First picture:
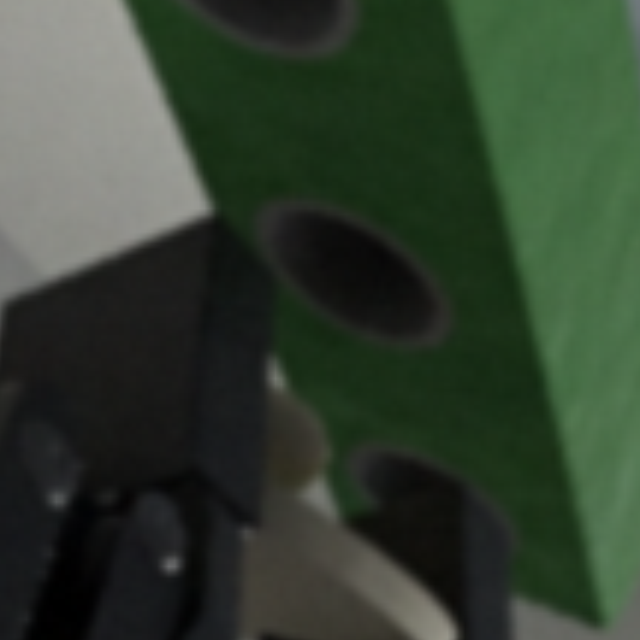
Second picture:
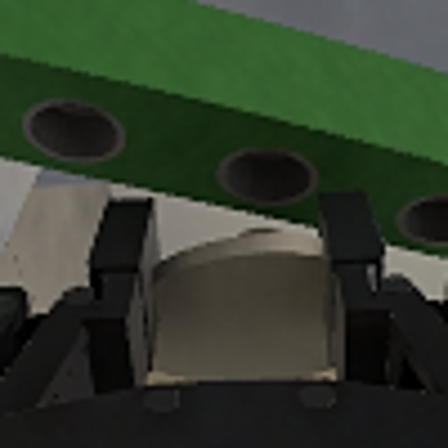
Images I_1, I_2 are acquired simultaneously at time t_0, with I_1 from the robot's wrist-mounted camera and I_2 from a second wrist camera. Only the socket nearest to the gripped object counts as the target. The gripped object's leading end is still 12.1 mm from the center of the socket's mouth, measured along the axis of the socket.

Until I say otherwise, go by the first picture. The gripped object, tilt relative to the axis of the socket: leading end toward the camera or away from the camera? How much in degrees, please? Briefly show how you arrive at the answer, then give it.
Leading end at (271, 393)
10 mm back along its center line: (208, 504)
If it were straight, that would be at (201, 496)
The difference has a component of 3.3 px away from the camera
At about 4.61 px/mm, that's 3.3 / 4.61 = 0.7 mm
Its back end leans asin(0.7 / 10) = 4° that way, so its leading end points toward the camera
=> 4° toward

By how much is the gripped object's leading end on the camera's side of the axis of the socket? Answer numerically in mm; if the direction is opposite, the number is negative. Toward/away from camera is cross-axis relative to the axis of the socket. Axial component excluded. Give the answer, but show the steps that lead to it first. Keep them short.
The first picture: leading end at (271, 393), socket at (352, 275)
The second picture: leading end at (262, 237), socket at (267, 177)
Let g be the gap along the axis, d the offset away from the first picture's camera, and s the offset to the right in the first picture
s ≈ -0.1 mm
In the first picture it looks 10.7 mm out along the axis: 0.89 g + 0.46 d = 10.7
In the second picture it looks -0.2 mm across the axis (right is positive): 0.68 d + 0.73 s = -0.2
Solving: g = 12.1 mm, d = -0.2 mm
=> 0.2
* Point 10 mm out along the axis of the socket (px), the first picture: (287, 373)
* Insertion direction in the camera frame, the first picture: [0.54, -0.72, 0.43]
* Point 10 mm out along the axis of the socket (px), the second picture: (264, 226)
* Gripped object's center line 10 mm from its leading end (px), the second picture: (264, 291)
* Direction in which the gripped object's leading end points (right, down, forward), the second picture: [-0.03, -0.88, 0.47]
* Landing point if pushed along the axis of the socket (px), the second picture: (266, 177)
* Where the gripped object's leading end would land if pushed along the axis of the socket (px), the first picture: (350, 274)
